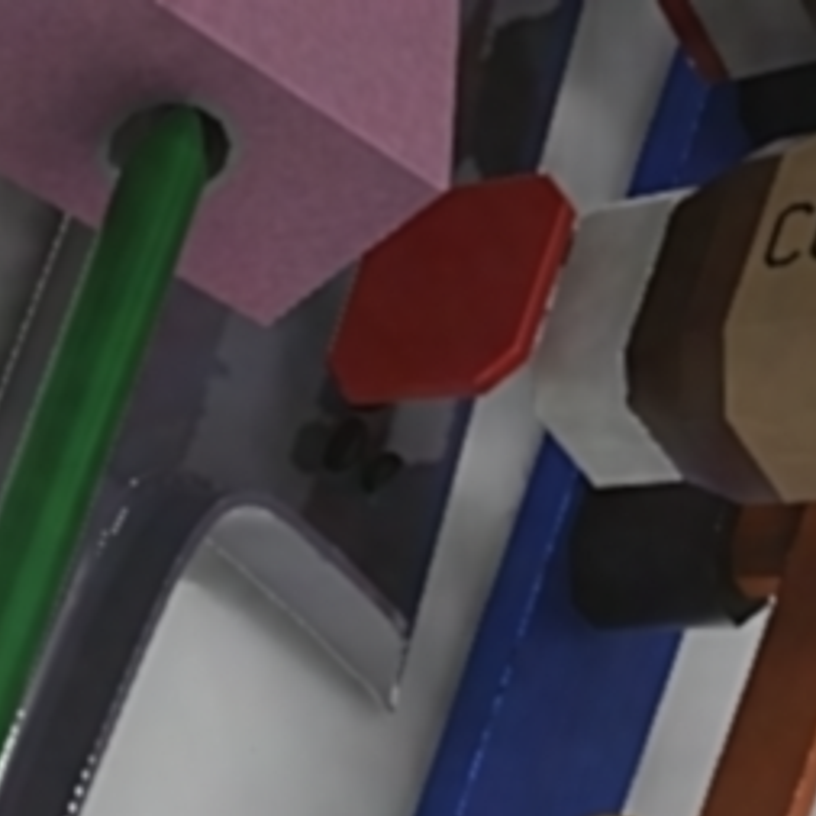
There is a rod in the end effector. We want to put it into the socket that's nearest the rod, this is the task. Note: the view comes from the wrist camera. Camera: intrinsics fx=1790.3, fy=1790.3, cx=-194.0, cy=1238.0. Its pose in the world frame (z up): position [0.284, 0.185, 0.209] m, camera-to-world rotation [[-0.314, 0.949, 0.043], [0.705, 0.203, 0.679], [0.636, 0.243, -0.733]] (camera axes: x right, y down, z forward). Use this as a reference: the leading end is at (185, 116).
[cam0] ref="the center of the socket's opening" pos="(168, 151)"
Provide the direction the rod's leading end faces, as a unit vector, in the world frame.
[-0.97, 0.19, -0.17]
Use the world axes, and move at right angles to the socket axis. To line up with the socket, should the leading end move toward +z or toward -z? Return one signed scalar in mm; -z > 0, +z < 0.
6.0
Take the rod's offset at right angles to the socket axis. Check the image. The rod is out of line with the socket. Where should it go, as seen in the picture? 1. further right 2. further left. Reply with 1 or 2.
2
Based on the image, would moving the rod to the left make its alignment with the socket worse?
No
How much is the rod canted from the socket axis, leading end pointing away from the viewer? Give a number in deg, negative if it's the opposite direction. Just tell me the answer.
4
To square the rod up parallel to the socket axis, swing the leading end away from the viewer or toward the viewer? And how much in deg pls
toward, 4°
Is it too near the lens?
Yes
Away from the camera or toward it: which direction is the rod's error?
Toward the camera.
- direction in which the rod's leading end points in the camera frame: [0.33, -0.92, 0.21]
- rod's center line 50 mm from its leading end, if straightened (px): (150, 535)
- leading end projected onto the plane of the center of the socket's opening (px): (187, 91)
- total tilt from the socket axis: 13°
